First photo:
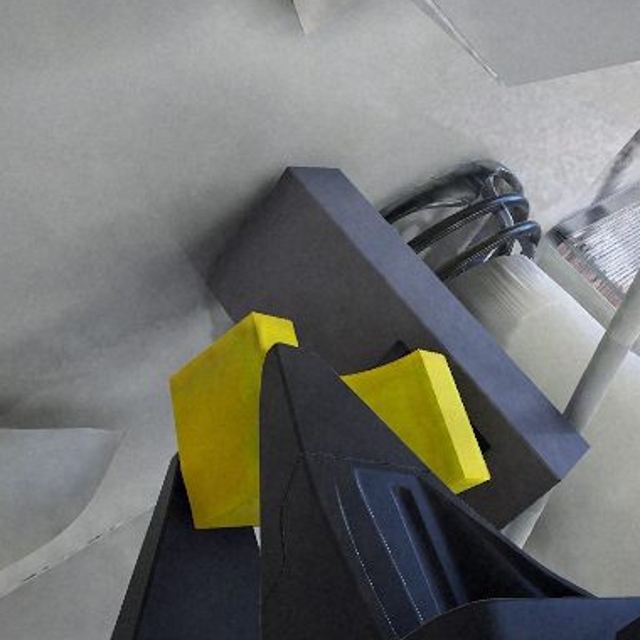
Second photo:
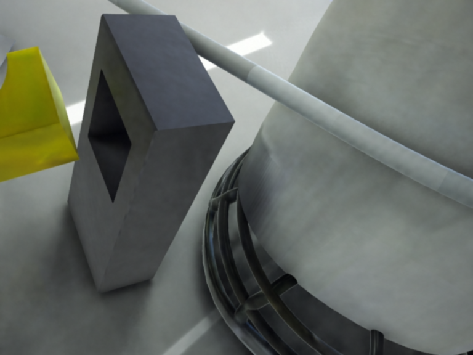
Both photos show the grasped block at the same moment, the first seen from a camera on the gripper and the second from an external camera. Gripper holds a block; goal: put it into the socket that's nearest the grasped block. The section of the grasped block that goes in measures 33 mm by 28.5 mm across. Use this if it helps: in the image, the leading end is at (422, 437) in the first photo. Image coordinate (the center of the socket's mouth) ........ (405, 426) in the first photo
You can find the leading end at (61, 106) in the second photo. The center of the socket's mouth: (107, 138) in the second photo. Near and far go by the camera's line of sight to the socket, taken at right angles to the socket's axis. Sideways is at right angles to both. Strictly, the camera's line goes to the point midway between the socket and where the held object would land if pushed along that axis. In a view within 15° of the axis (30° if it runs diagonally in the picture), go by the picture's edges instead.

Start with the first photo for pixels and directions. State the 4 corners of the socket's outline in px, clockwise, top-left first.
(398, 336), (491, 445), (413, 516), (331, 409)
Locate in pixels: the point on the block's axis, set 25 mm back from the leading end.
(354, 431)
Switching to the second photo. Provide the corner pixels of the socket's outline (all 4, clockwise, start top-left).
(101, 68), (132, 141), (113, 204), (87, 137)
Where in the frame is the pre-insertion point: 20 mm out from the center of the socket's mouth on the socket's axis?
(50, 145)
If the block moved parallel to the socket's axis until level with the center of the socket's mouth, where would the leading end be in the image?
(100, 103)
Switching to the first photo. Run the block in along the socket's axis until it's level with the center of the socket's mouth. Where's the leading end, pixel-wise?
(447, 421)
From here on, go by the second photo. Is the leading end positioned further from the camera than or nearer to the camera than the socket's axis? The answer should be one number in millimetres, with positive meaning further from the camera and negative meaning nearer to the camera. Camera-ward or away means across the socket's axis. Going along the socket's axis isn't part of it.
2
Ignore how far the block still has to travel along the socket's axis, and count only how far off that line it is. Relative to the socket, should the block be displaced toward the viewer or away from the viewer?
Toward the viewer
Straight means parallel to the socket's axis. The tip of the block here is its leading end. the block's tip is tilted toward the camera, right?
yes
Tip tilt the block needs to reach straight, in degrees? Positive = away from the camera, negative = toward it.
+19°
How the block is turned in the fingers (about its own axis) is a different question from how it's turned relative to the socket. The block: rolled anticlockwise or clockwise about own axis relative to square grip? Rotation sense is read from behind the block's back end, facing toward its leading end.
clockwise
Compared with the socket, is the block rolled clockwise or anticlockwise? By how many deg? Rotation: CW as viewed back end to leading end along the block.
clockwise, 11°
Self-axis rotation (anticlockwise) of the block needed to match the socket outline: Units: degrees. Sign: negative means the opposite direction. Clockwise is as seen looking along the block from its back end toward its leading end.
11
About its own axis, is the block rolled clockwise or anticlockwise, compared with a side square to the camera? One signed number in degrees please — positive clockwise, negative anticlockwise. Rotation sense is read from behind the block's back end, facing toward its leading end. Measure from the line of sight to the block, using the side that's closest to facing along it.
-31
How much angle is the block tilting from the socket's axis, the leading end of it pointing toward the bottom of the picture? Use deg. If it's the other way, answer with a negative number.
-10
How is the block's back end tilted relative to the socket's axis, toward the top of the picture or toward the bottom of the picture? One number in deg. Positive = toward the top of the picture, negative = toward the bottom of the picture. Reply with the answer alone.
-10
